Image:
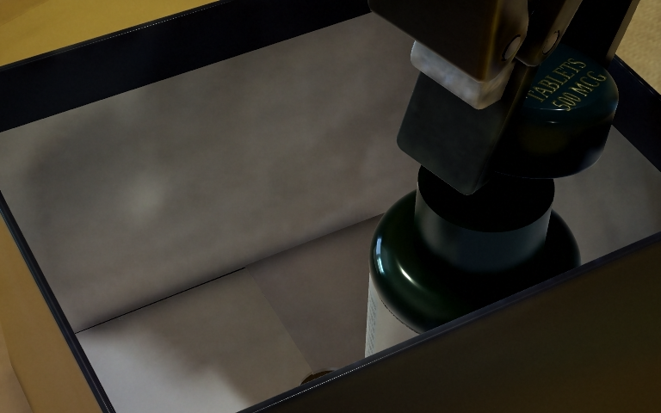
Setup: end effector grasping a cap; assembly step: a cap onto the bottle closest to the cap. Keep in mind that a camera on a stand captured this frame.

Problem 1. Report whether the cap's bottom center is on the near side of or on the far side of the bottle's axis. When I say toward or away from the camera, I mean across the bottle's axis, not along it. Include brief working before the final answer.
Bottom at [517, 131], bottle at [486, 182]
Gap along the axis ≈ 5.4 mm
Pushed straight on, it lands at [514, 148]
Its miss has a component of 37.3 px to the far side
Scale that way ≈ 3.01 px/mm
Offset = 37.3 / 3.01 = 12.4 mm
=> Far side
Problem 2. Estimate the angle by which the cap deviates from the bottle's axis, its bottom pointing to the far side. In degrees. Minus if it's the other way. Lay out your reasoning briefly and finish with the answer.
If it were straight, the cap would be seen about 48° from end-on
It's seen about 60° from end-on
Its tail end leans 60 - 48 = 12° to the far side, so its bottom points to the near side
=> -12
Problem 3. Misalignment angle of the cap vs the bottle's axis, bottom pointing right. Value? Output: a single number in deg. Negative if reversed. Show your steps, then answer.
Bottom at [517, 131]
10 mm back along its center line: [526, 93]
If it were straight, that would be at [522, 98]
The difference has a component of 2.9 px right
At about 4.54 px/mm, that's 2.9 / 4.54 = 0.6 mm
Its tail end leans asin(0.6 / 10) = 3° that way, so its bottom points left
=> -3
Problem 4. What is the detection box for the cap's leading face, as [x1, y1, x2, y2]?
[432, 87, 602, 180]
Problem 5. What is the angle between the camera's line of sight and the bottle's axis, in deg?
46 deg
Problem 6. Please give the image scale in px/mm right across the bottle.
4.5
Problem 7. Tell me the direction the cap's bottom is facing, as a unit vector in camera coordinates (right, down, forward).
[-0.12, 0.81, 0.58]
